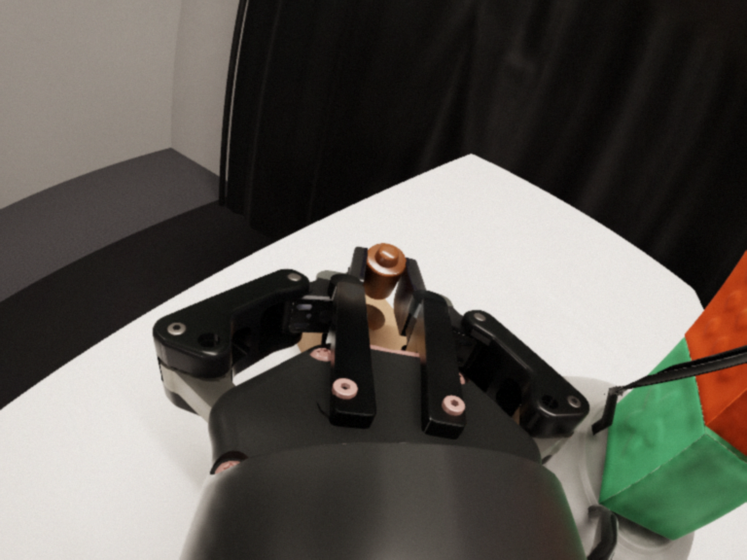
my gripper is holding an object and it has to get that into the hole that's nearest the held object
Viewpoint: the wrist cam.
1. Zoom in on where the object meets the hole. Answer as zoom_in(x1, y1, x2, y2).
zoom_in(280, 210, 450, 380)
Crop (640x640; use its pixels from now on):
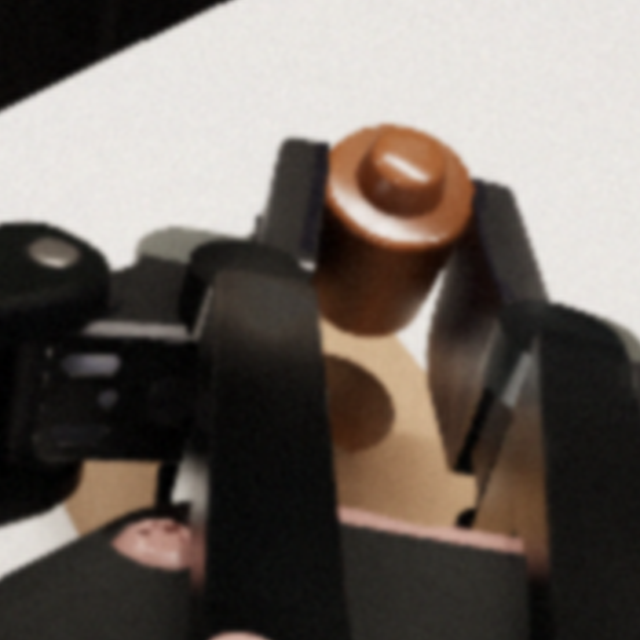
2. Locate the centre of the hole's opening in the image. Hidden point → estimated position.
[327, 400]
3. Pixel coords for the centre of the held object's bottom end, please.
[365, 286]
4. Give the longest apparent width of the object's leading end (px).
122 px
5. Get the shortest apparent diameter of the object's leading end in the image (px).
101 px
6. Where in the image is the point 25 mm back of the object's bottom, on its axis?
[401, 178]
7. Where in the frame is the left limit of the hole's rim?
[260, 378]
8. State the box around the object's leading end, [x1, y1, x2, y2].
[304, 236, 424, 339]
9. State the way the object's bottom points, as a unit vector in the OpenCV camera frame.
[-0.17, 0.55, 0.82]
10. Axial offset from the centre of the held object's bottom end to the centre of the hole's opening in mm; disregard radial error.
23.0 mm
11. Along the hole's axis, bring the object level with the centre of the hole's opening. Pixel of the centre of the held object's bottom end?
[326, 400]
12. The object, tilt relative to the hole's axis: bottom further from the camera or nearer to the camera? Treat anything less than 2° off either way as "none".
further
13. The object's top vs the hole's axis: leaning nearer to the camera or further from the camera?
nearer
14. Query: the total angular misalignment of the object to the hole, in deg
17°
